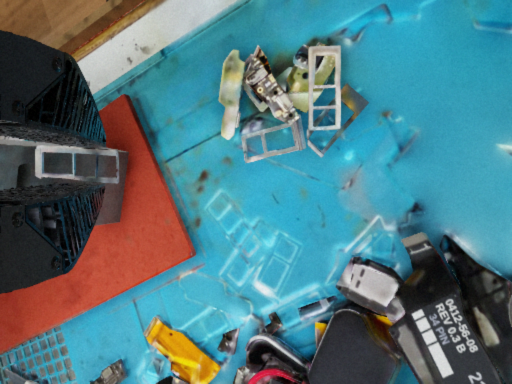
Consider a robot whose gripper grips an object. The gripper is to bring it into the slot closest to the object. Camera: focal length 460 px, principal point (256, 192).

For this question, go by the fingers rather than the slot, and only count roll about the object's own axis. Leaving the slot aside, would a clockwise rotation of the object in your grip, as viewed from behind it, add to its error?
No
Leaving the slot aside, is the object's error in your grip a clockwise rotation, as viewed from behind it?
No
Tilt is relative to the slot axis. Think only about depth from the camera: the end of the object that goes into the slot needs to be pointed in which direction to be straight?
Away from the camera
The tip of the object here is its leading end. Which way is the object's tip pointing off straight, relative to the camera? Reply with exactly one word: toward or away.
toward
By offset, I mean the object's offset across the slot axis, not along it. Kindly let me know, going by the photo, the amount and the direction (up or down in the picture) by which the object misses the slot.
Up, 11.2 mm
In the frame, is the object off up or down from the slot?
up
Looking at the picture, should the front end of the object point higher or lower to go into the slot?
higher
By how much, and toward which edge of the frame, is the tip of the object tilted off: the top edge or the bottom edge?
10° toward the bottom edge
